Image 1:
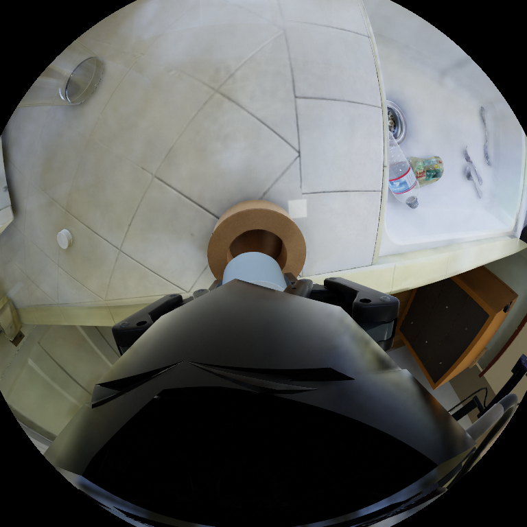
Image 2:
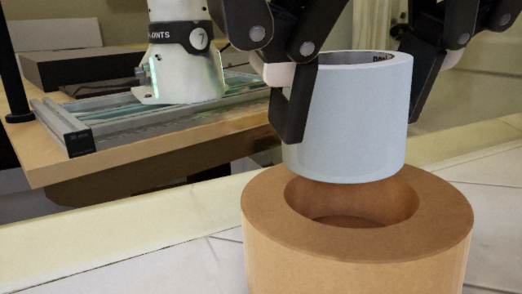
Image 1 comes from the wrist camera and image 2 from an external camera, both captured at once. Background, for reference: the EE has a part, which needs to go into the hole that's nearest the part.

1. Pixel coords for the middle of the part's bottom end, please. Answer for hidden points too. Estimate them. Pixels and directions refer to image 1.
(252, 278)

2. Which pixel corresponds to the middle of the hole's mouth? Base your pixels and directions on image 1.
(257, 257)

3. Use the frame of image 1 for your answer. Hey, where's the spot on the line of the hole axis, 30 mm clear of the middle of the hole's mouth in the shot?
(259, 274)

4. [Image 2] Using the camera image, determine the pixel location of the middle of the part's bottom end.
(341, 157)

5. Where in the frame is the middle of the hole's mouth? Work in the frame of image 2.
(348, 192)

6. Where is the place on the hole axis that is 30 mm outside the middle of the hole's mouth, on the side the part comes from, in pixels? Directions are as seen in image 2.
(351, 128)

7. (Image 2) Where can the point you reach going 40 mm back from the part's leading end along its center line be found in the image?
(342, 74)

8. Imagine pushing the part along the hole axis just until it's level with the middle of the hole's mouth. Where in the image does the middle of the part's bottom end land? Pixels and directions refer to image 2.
(340, 176)

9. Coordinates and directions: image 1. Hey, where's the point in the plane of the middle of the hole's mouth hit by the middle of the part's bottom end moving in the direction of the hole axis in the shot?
(252, 272)

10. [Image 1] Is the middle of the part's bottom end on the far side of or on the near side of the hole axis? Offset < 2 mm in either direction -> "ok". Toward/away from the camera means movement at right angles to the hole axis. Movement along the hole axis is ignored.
far side

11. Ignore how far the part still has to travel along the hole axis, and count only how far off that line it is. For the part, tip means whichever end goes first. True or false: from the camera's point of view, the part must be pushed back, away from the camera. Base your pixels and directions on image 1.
False

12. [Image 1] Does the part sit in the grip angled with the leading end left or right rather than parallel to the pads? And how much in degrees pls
Unclear from this view: probably between 18° left and 11° right. I'd look again from closer, or from another side.

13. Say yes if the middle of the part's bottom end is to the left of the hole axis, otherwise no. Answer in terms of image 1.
yes

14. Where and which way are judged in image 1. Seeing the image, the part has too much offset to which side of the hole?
The left

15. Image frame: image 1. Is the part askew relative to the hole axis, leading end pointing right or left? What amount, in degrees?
left, 1°

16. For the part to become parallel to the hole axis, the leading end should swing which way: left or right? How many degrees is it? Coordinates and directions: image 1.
right, 1°

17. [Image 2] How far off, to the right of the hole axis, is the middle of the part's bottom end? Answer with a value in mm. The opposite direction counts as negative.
-4.0
